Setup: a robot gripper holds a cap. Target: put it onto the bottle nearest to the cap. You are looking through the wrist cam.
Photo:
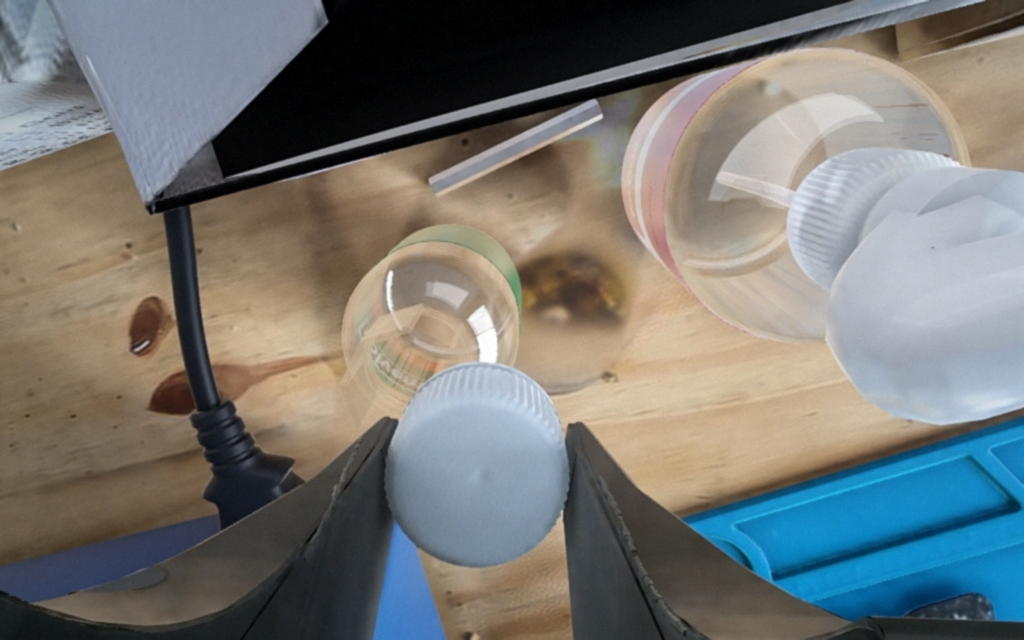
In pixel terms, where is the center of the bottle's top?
(404, 389)
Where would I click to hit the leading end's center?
(480, 440)
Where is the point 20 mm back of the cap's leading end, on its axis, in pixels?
(476, 477)
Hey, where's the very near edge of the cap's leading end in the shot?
(503, 363)
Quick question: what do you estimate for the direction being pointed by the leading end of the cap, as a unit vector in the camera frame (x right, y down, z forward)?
[-0.01, -0.16, 0.99]
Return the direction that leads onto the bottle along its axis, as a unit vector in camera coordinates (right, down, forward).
[0.01, -0.24, 0.97]
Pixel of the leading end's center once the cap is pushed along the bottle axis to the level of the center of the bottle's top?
(482, 427)
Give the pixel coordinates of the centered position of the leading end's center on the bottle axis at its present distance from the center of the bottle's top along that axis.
(399, 401)
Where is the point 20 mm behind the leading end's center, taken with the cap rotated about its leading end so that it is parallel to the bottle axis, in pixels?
(474, 486)
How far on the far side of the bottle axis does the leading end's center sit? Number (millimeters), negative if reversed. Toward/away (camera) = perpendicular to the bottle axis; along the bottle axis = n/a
3.4
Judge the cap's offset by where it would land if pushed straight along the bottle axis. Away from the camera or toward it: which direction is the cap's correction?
Toward the camera.
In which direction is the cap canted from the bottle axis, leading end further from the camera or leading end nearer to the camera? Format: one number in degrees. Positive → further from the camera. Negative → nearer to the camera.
5
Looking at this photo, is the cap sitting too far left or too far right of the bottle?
It's sitting too far right.
